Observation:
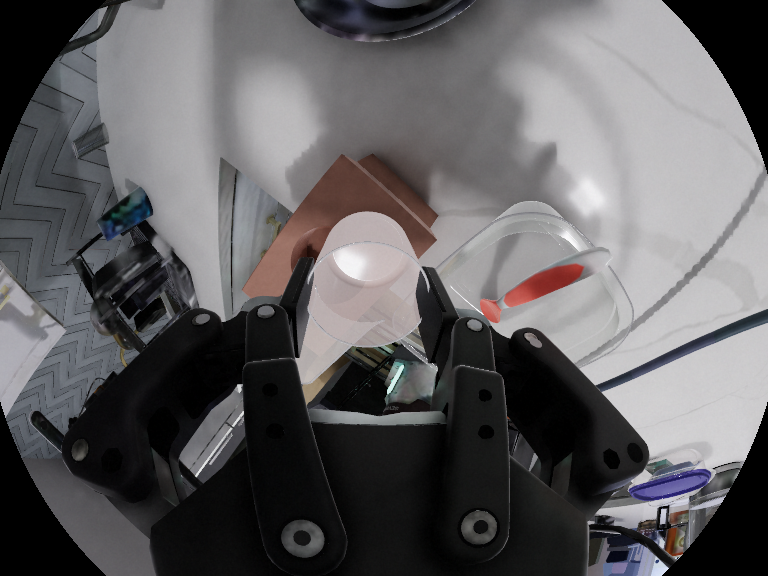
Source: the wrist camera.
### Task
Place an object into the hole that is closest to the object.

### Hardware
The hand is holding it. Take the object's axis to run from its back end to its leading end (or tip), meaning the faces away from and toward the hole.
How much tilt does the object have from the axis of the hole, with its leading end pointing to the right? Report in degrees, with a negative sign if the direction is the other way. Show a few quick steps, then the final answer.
Leading end at [367, 250]
30 mm back along its center line: [367, 277]
If it were straight, that would be at [358, 265]
The difference has a component of 8.9 px to the right
At about 2.3 px/mm, that's 8.9 / 2.3 = 3.9 mm
Its back end leans asin(3.9 / 30) = 7° that way, so its leading end points to the left
So: -7
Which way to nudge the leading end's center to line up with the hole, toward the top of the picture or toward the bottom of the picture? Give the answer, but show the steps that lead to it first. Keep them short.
Leading end at [367, 250], hole at [328, 266]
Gap along the axis ≈ 6.3 mm
Pushed straight in, it lands at [368, 247]
Its miss has a component of 19.2 px toward the top of the picture
Scale that way ≈ 1.73 px/mm
Offset = 19.2 / 1.73 = 11.1 mm
So: Down
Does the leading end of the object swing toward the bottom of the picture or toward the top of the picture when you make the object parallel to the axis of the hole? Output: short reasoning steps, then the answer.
Leading end at [367, 250]
30 mm back along its center line: [367, 277]
If it were straight, that would be at [358, 265]
The difference has a component of 12.7 px toward the bottom of the picture
At about 2.23 px/mm, that's 12.7 / 2.23 = 5.7 mm
Its back end leans asin(5.7 / 30) = 11° that way, so its leading end points toward the top of the picture
So: Down
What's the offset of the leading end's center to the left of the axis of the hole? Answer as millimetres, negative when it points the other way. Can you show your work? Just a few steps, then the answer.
Leading end at [367, 250], hole at [328, 266]
Gap along the axis ≈ 6.3 mm
Pushed straight in, it lands at [368, 247]
Its miss has a component of 41.6 px to the right
Scale that way ≈ 1.74 px/mm
Offset = 41.6 / 1.74 = 23.9 mm
So: -23.9
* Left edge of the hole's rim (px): [290, 266]
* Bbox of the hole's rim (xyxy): [290, 226, 368, 304]
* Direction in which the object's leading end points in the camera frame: [-0.05, -0.52, 0.85]
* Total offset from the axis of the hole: 26.4 mm
